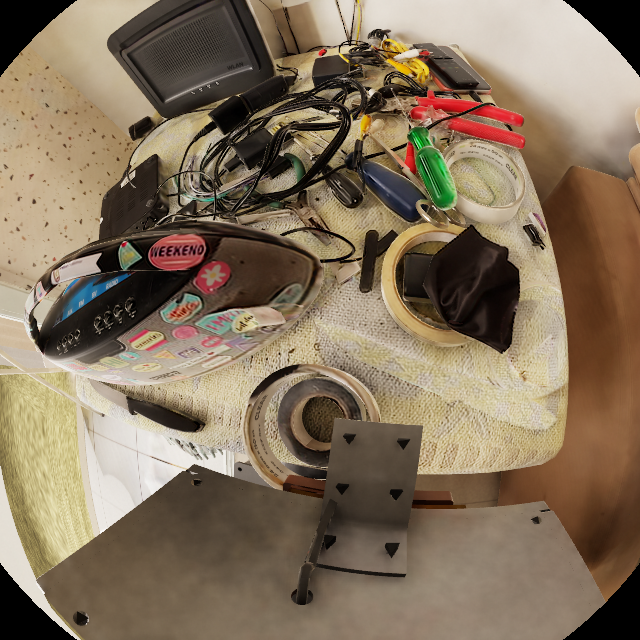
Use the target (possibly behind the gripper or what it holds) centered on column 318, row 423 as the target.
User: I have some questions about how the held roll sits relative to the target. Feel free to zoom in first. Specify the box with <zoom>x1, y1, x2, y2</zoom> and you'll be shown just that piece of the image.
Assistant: <zoom>210, 350, 390, 530</zoom>
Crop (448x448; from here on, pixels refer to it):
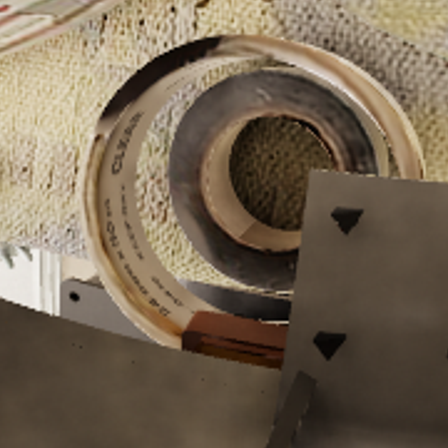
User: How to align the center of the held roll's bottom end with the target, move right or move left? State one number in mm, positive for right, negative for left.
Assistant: -1
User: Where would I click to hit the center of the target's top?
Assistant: (270, 183)
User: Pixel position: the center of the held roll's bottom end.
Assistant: (265, 190)
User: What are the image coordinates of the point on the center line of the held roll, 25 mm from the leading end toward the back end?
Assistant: (244, 203)
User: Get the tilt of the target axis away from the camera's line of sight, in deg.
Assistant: 17 degrees
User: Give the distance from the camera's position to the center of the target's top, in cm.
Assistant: 21.6 cm
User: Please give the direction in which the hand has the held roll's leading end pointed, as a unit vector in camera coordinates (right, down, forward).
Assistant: [0.21, 0.24, 0.95]
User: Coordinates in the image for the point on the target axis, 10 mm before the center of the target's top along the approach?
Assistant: (262, 189)
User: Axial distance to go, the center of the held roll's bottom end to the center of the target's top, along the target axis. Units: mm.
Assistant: Unclear from this far: roughly 3 to 26 mm. A closer look would help.
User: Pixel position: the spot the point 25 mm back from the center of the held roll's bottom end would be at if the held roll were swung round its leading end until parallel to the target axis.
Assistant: (243, 208)
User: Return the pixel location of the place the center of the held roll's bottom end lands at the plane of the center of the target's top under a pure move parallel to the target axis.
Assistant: (272, 186)
